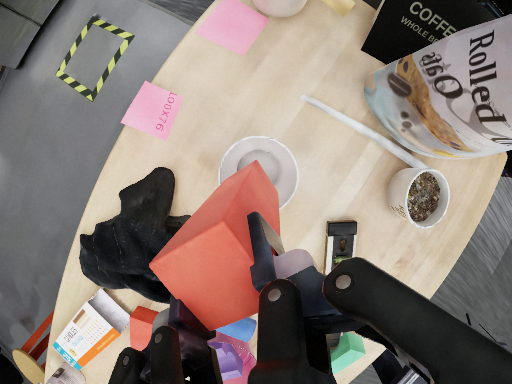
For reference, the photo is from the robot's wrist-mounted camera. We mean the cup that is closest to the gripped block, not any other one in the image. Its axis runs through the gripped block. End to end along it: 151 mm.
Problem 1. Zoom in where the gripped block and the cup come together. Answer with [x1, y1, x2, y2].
[170, 90, 340, 260]
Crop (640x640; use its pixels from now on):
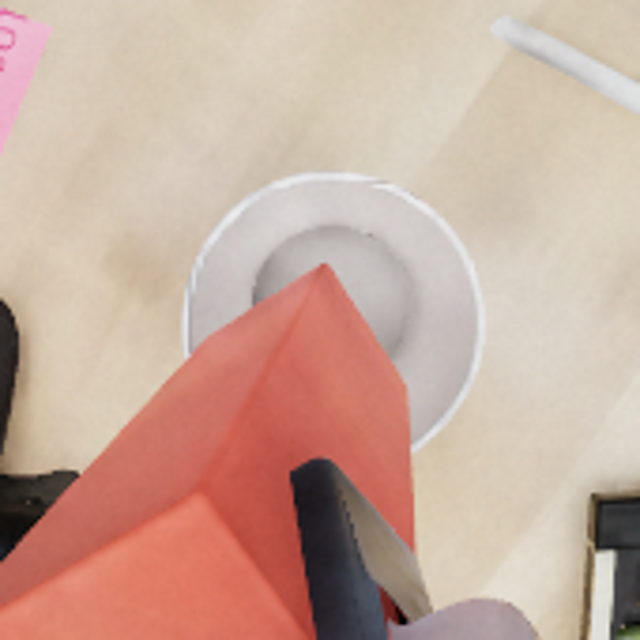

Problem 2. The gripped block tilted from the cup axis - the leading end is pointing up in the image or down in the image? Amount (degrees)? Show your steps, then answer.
Leading end at (307, 363)
50 mm back along its center line: (283, 423)
If it were straight, that would be at (301, 394)
The difference has a component of 29.9 px down in the image
At about 5.21 px/mm, that's 29.9 / 5.21 = 5.7 mm
Its rear end leans asin(5.7 / 50) = 7° that way, so its leading end points up in the image
Answer: 7° up

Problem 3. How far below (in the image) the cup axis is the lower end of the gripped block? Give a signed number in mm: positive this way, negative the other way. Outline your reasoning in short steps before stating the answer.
Leading end at (307, 363), cup at (332, 325)
Gap along the axis ≈ 15.4 mm
Pushed straight in, it lands at (308, 356)
Its miss has a component of 30.1 px down in the image
Scale that way ≈ 3.88 px/mm
Offset = 30.1 / 3.88 = 7.8 mm
Answer: +7.8

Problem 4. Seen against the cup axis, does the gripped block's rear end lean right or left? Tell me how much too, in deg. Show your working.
Leading end at (307, 363)
50 mm back along its center line: (283, 423)
If it were straight, that would be at (301, 394)
The difference has a component of 17.9 px left
At about 5.28 px/mm, that's 17.9 / 5.28 = 3.4 mm
Its rear end leans asin(3.4 / 50) = 4° that way, so its leading end points right
Answer: 4° left
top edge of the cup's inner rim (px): (332, 178)
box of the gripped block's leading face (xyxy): [205, 259, 409, 461]
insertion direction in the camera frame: [0.00, -0.14, 0.99]
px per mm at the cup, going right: 3.9
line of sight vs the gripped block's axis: 14°
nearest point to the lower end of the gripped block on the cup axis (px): (332, 330)
